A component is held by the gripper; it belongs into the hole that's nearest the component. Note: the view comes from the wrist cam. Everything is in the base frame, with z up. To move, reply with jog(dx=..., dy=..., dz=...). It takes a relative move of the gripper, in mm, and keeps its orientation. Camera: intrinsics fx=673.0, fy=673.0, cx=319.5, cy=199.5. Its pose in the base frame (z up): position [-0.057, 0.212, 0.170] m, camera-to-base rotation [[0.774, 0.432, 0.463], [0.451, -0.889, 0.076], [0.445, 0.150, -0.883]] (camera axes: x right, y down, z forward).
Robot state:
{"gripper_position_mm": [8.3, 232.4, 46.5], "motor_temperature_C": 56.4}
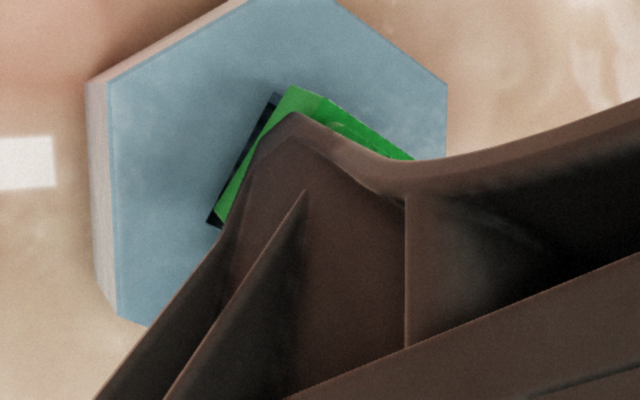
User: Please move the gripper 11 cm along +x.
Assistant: jog(dx=110.0, dy=0.0, dz=0.0)

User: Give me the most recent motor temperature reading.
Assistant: 56.4 C
